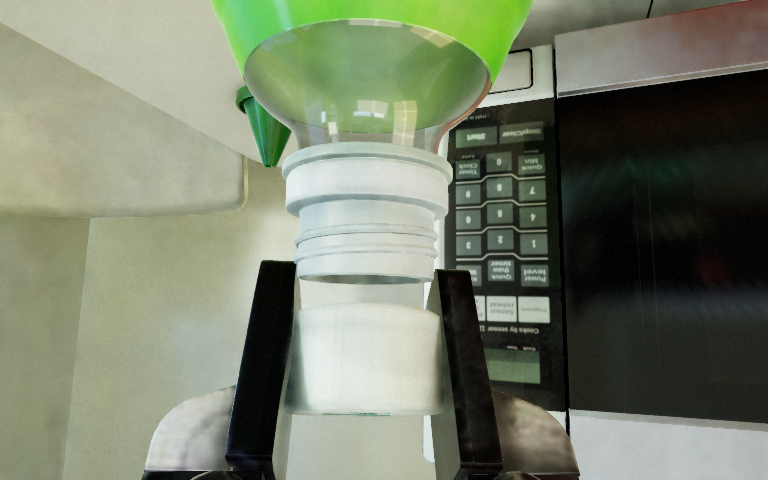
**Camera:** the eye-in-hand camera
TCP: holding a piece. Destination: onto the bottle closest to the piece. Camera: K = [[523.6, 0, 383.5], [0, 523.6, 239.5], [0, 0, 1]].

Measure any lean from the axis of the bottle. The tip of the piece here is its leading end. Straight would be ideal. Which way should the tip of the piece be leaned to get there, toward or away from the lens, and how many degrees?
Toward the lens, 11.9°

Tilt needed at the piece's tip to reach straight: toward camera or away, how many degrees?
Toward, 11.9°

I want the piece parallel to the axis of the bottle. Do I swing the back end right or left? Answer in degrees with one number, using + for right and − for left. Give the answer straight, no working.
-0.3

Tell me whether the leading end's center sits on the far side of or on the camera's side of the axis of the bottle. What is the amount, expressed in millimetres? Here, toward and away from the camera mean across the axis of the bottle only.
Can't tell exactly from this view: somewhere between 3.0 mm to the camera's side and 7.0 mm to the far side. A closer look or another angle would help.
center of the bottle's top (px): [365, 280]
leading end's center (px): [365, 319]
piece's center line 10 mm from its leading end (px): [364, 372]
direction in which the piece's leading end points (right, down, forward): [0.00, -0.93, 0.36]
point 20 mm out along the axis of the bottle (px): [363, 390]
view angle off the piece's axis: 77.7°
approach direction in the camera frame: [0.02, -0.99, 0.16]
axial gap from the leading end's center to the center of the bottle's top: 7.2 mm
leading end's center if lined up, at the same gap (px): [364, 319]
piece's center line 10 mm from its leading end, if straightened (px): [364, 373]
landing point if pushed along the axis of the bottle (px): [366, 281]
